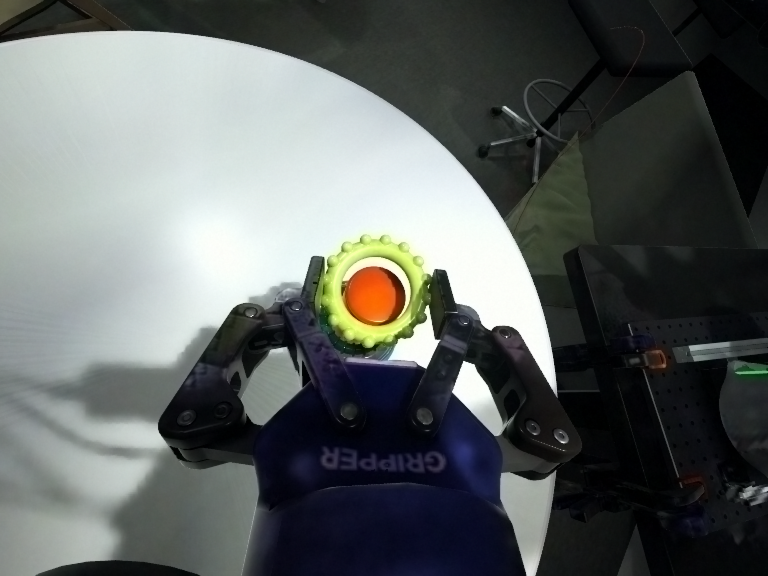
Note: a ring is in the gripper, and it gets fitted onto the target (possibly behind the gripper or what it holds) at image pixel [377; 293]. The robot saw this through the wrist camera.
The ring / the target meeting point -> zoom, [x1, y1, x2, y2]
[290, 220, 480, 410]
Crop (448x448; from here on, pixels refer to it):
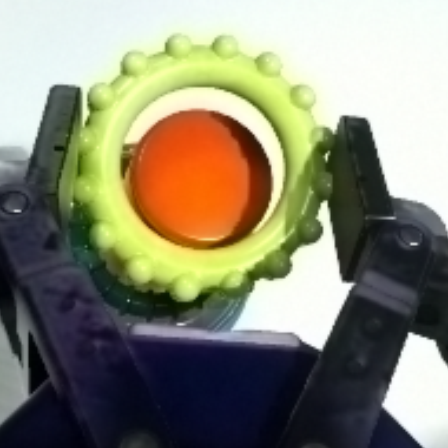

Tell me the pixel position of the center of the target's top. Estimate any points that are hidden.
(205,174)

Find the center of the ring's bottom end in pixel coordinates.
(200,171)

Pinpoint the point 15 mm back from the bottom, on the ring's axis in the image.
(207,162)

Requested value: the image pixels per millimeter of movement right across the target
3.6

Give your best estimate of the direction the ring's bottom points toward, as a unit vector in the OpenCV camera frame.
[-0.13, 0.15, 0.98]

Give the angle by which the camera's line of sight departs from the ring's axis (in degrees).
10°

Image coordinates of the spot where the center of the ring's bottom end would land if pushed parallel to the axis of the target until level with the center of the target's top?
(194,179)

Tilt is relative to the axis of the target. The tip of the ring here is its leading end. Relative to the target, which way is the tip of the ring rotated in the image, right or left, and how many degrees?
Right, 6 degrees

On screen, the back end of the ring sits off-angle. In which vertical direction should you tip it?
Up

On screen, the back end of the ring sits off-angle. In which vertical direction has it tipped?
Down
